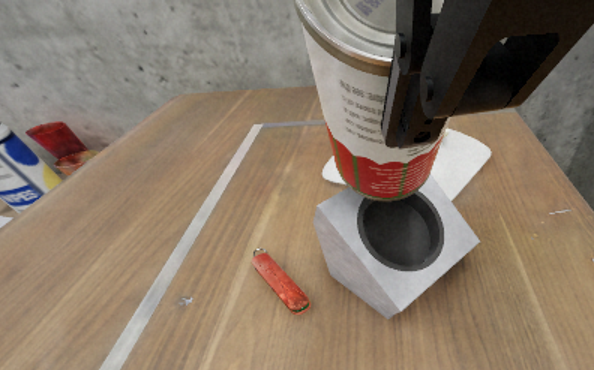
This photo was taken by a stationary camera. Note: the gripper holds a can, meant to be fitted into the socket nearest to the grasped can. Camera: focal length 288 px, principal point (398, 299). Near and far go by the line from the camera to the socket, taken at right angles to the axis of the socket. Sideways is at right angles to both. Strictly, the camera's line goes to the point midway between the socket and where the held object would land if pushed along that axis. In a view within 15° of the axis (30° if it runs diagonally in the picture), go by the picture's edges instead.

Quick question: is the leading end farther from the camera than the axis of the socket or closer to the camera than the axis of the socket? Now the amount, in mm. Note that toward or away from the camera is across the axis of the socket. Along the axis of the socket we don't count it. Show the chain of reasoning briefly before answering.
Leading end at (384, 154), socket at (403, 226)
Gap along the axis ≈ 43.0 mm
Pushed straight in, it lands at (366, 188)
Its miss has a component of 7.2 px farther from the camera
Scale that way ≈ 1.03 px/mm
Offset = 7.2 / 1.03 = 7.0 mm
Answer: farther, 7.0 mm

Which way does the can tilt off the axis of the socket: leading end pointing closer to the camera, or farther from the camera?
farther

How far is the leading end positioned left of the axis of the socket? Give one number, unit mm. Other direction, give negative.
41.4

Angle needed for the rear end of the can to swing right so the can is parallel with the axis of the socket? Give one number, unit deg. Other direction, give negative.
11

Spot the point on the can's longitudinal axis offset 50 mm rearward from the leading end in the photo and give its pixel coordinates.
(387, 95)

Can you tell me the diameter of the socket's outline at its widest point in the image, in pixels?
83 px

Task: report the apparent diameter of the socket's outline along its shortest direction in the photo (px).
70 px

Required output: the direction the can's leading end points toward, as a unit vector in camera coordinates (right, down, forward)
[-0.08, 0.08, 0.99]

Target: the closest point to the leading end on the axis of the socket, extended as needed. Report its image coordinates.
(427, 200)

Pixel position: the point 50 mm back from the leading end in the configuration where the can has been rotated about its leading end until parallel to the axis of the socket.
(416, 91)
